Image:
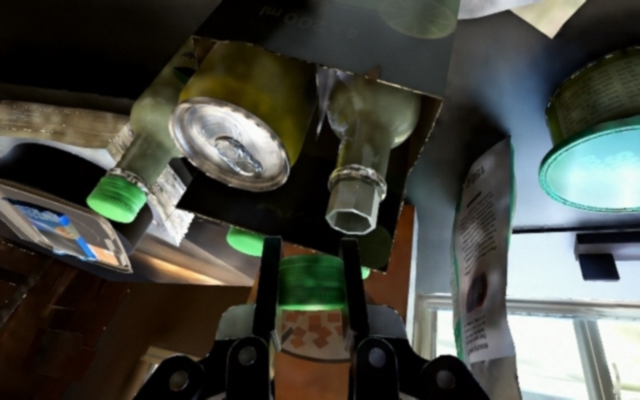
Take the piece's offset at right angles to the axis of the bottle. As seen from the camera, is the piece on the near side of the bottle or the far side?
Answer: far

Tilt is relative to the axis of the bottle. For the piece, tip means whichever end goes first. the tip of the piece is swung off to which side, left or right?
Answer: left

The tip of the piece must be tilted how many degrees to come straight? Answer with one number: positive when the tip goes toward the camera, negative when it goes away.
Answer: -10°

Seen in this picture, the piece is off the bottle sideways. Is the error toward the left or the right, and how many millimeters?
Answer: Toward the left, 11.5 mm

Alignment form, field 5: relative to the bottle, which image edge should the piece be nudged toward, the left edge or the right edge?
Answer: Right edge

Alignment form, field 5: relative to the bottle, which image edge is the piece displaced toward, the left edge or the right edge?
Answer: Left edge
